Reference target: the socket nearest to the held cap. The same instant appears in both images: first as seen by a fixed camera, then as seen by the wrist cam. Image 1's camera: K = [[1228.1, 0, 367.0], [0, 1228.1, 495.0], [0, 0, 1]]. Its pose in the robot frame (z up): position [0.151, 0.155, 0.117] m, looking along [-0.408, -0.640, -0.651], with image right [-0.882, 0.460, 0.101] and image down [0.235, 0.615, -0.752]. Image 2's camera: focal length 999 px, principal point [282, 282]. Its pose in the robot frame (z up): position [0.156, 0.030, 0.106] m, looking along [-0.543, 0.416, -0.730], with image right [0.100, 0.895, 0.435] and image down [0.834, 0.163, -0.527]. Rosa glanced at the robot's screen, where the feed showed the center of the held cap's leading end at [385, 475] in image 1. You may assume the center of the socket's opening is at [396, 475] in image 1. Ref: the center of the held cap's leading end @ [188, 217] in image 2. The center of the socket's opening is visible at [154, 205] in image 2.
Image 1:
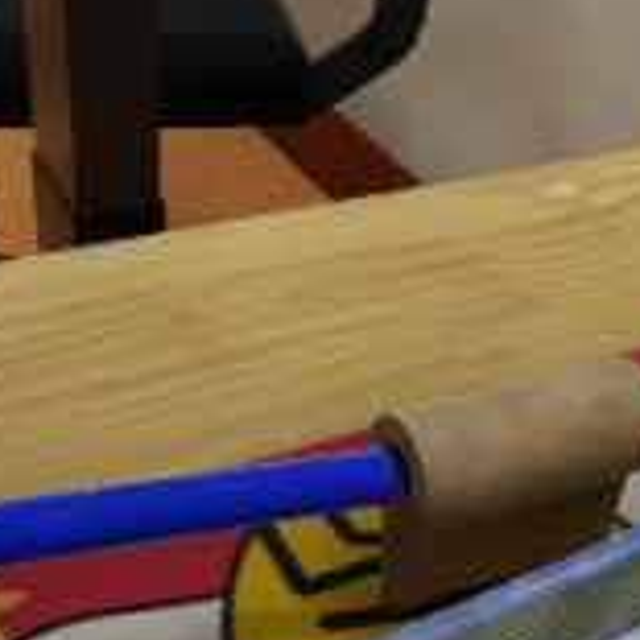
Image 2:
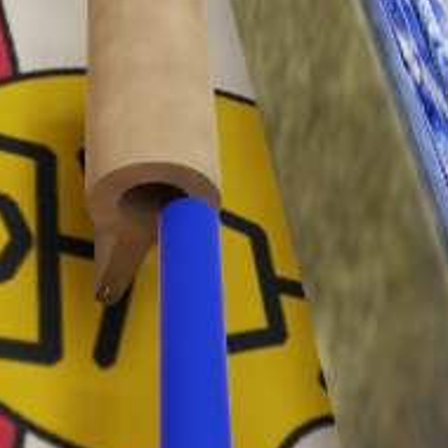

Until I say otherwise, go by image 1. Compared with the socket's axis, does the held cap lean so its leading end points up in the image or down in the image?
Down
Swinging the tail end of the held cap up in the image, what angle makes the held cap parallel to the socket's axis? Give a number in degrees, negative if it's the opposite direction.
-5
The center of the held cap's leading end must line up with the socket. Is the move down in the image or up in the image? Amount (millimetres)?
Down, 0.3 mm
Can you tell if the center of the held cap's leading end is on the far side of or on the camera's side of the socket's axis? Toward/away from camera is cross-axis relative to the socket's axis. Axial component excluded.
Camera's side
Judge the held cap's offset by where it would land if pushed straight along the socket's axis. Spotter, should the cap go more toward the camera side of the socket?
No
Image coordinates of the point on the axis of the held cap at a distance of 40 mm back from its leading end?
[33, 529]
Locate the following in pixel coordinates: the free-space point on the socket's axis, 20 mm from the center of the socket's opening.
[241, 516]
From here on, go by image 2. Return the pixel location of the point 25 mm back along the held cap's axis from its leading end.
[194, 419]
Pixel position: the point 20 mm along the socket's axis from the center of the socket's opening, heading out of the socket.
[160, 364]
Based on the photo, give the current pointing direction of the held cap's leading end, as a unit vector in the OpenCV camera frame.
[-0.08, -0.78, 0.62]
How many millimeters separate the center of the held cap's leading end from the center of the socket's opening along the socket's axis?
3.3 mm
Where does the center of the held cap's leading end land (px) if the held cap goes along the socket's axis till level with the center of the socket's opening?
[187, 193]
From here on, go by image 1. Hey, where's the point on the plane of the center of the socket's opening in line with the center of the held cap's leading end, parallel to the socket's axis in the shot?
[410, 469]
